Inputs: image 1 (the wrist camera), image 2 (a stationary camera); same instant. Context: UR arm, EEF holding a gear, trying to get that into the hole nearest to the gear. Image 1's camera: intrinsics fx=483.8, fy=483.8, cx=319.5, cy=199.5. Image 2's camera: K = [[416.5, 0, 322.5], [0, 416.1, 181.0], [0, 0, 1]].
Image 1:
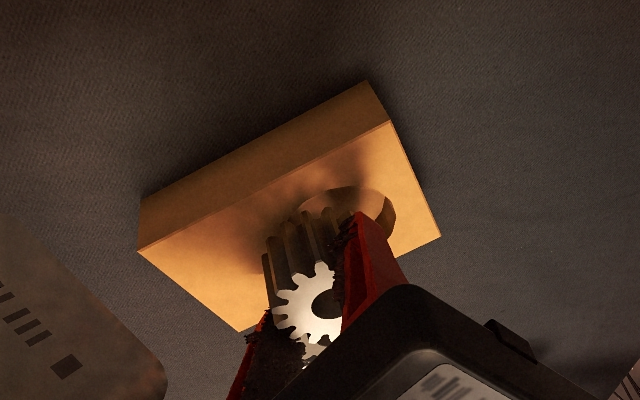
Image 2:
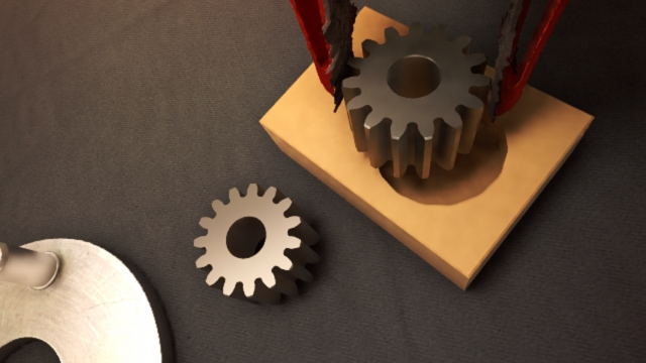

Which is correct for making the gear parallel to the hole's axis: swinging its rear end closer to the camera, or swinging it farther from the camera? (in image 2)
Closer

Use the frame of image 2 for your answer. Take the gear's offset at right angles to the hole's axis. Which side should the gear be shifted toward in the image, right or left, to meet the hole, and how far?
Right, 8.0 mm

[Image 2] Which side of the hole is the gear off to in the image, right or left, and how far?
Left, 8.0 mm

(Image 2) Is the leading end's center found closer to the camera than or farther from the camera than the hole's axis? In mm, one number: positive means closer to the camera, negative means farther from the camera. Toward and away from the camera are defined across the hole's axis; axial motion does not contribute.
-6.7

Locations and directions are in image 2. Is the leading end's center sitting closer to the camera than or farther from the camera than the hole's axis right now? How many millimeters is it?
6.7 mm farther

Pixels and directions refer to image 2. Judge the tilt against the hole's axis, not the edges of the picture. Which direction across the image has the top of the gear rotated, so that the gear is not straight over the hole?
Right

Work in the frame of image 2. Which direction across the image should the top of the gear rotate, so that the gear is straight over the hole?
Left

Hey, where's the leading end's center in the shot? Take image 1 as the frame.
(318, 251)

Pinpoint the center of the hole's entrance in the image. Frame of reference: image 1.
(340, 230)

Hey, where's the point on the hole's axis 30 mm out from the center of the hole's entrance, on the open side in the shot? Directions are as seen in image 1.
(362, 294)

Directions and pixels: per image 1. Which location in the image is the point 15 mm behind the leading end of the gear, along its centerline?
(327, 280)

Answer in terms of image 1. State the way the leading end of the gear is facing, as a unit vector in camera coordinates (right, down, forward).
[-0.21, -0.59, 0.78]

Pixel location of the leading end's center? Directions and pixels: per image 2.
(412, 123)

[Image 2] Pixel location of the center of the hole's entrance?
(438, 145)

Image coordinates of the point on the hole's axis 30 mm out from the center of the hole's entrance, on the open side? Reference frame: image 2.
(437, 96)

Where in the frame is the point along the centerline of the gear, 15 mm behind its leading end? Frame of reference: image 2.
(413, 97)

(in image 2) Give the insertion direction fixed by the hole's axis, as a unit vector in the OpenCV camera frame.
[0.25, 0.37, 0.89]

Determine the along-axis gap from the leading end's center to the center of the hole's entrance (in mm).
4.4

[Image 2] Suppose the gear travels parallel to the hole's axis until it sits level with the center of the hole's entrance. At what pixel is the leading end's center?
(413, 130)

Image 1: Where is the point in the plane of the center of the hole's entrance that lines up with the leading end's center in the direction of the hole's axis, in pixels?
(315, 242)
